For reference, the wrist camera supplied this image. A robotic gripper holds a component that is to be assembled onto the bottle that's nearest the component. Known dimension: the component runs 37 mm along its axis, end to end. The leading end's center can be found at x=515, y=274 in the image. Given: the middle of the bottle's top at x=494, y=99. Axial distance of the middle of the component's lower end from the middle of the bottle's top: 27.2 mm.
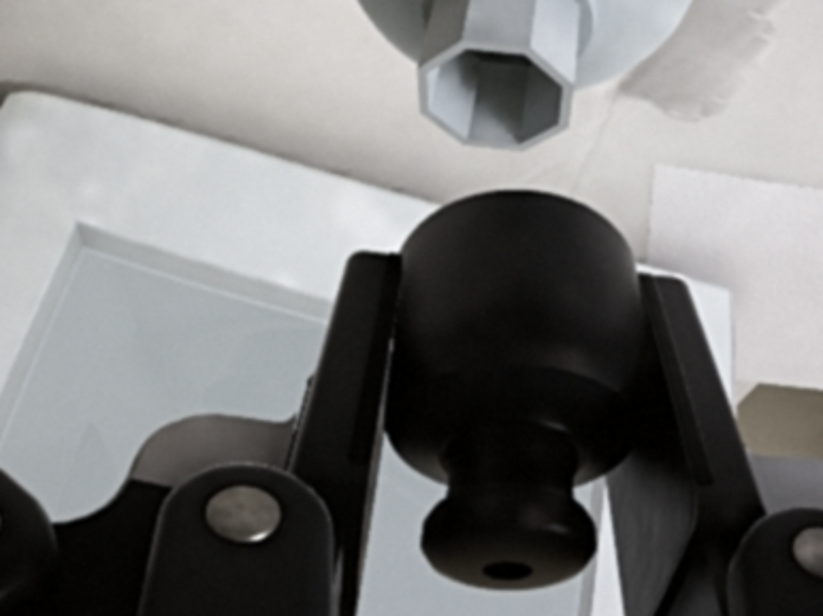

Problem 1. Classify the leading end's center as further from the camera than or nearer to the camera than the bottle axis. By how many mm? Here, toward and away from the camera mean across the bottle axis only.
0.9 mm nearer
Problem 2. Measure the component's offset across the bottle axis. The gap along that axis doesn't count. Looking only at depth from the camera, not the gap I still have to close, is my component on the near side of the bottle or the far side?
It's on the near side.
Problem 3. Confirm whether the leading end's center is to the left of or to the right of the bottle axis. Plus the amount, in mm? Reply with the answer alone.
5.8 mm right
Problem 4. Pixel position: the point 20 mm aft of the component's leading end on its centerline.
x=512, y=418
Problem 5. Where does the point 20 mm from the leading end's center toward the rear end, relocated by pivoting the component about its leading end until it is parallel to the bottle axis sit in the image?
x=492, y=436
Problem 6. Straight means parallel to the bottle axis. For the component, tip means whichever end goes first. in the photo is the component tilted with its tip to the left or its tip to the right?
left
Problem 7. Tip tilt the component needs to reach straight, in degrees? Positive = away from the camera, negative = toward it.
-12.9°
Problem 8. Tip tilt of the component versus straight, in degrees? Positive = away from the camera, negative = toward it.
+12.9°
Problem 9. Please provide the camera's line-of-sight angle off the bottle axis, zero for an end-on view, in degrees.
47.8
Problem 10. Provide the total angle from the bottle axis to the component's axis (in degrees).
13.6
